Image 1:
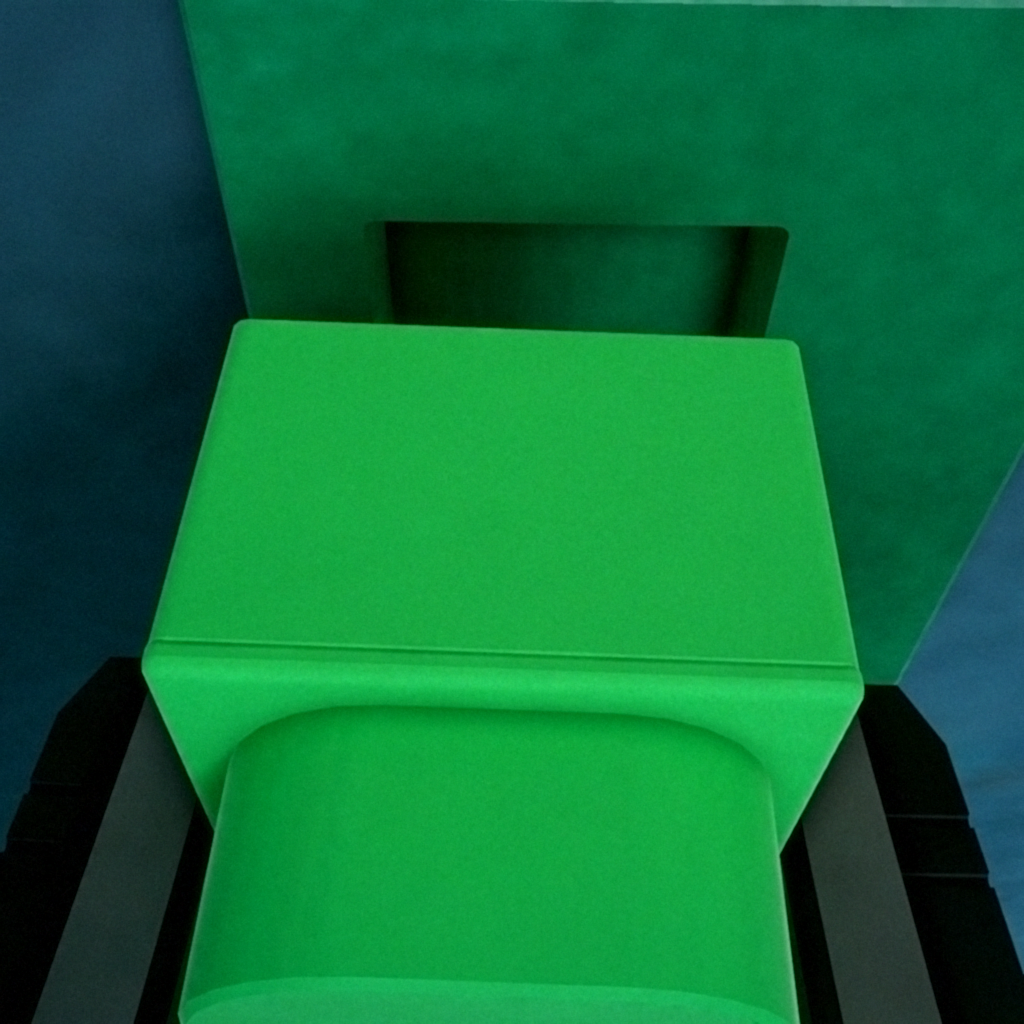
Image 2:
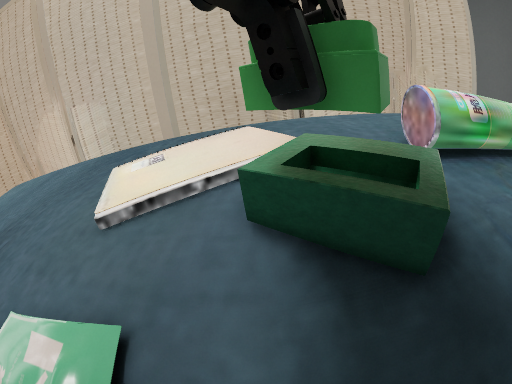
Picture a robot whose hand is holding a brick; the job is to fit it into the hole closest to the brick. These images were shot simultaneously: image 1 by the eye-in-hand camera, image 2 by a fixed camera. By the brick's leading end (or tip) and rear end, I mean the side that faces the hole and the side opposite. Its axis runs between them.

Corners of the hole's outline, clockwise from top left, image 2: (280,164), (310,145), (420,160), (419,189)
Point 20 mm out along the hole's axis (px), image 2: (354,122)
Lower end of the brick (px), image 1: (505,635)
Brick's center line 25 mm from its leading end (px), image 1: (492,965)
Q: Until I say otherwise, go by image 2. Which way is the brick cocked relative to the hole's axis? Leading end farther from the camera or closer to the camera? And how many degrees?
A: Farther, 1.2°
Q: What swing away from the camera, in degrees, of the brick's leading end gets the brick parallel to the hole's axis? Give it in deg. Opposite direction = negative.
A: -1.2
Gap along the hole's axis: 28.7 mm
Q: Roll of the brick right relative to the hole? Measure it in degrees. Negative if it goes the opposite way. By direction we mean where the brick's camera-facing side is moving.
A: -0.7
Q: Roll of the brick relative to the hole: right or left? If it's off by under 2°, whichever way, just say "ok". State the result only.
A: ok
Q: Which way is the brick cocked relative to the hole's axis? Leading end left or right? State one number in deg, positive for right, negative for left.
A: 0.1
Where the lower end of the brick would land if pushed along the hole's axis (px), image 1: (509,376)
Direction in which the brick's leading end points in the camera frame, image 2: [0.15, 0.87, 0.47]
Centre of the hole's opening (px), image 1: (559,487)
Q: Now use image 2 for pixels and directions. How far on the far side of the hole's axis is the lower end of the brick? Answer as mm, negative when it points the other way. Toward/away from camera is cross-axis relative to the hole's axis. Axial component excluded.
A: 0.3
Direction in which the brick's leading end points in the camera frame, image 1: [0.03, -0.78, 0.63]
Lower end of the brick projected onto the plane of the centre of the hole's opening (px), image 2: (321,160)
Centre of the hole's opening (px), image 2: (354,161)
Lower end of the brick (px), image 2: (318,104)
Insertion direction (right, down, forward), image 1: [0.01, -0.78, 0.63]
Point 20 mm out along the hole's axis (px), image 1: (563,650)
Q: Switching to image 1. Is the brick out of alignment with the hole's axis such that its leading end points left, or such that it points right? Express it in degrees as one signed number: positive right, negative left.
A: 1.2
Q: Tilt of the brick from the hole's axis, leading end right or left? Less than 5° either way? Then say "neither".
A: neither
